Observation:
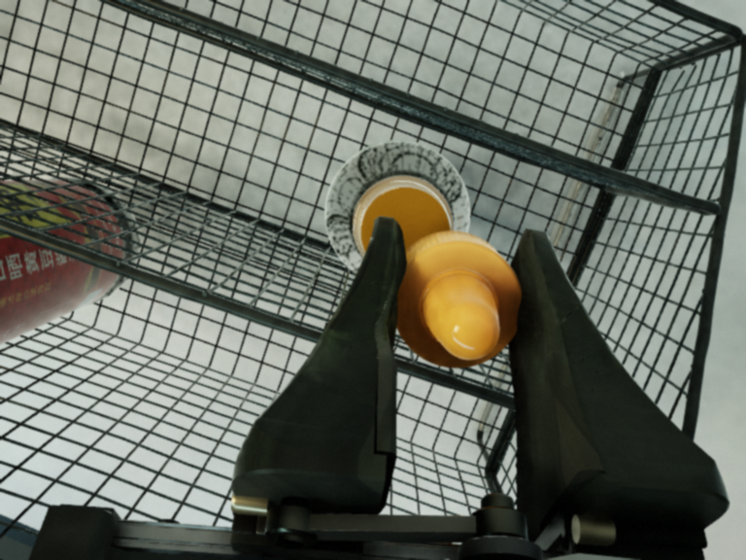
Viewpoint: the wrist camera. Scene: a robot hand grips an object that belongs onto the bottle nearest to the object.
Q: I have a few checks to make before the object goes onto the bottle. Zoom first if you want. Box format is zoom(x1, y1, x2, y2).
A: zoom(260, 100, 570, 410)
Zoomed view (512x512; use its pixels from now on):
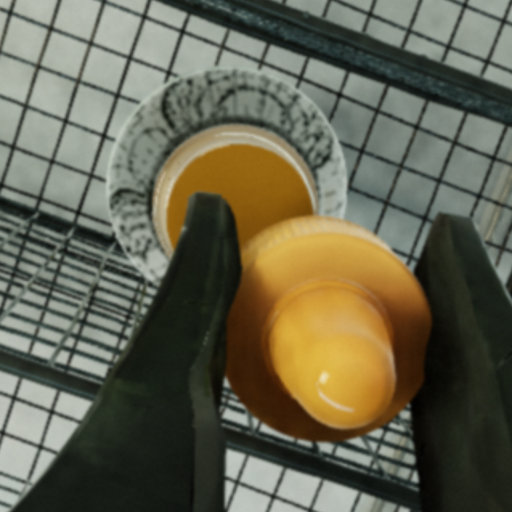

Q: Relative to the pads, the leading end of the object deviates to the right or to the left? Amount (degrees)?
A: 1° right

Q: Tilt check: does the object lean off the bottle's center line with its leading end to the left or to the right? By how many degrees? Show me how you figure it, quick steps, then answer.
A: Leading end at (314, 314)
30 mm back along its center line: (335, 358)
If it were straight, that would be at (340, 358)
The difference has a component of 5.5 px to the left
At about 7.83 px/mm, that's 5.5 / 7.83 = 0.7 mm
Its rear end leans asin(0.7 / 30) = 1° that way, so its leading end points to the right
Answer: 1° right

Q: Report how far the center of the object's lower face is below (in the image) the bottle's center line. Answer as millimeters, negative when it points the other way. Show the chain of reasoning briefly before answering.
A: Leading end at (314, 314), bottle at (239, 218)
Gap along the axis ≈ 20.3 mm
Pushed straight on, it lands at (300, 293)
Its miss has a component of 74.5 px toward the bottom of the picture
Scale that way ≈ 5.76 px/mm
Offset = 74.5 / 5.76 = 12.9 mm
Answer: 12.9
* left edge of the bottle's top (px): (165, 218)
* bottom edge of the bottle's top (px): (239, 291)
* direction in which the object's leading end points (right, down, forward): [0.03, -0.17, 0.99]
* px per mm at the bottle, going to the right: 5.8
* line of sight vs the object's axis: 12°
